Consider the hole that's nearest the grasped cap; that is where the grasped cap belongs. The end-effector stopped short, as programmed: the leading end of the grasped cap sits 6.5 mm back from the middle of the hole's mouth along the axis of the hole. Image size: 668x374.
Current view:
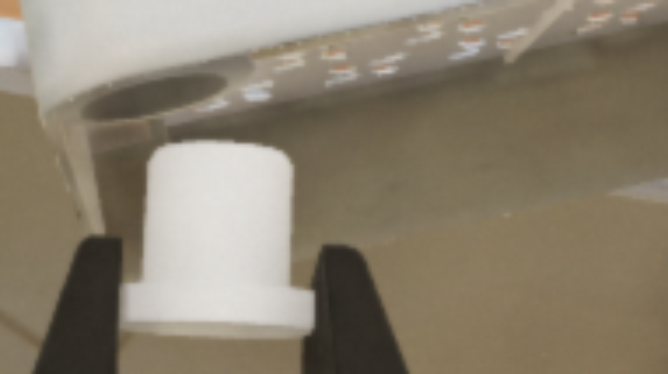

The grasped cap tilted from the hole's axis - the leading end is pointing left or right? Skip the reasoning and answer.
Right
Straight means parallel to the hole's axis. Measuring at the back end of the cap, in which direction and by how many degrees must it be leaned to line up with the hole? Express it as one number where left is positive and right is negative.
-15°
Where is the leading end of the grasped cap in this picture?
[220, 154]
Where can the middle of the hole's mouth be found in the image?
[154, 97]
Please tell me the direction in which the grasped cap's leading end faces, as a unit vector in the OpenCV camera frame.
[0.04, -0.99, 0.15]
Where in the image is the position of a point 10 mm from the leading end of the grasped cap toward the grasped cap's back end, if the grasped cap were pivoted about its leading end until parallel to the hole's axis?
[245, 261]
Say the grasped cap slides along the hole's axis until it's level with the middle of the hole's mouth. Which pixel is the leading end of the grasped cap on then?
[205, 85]
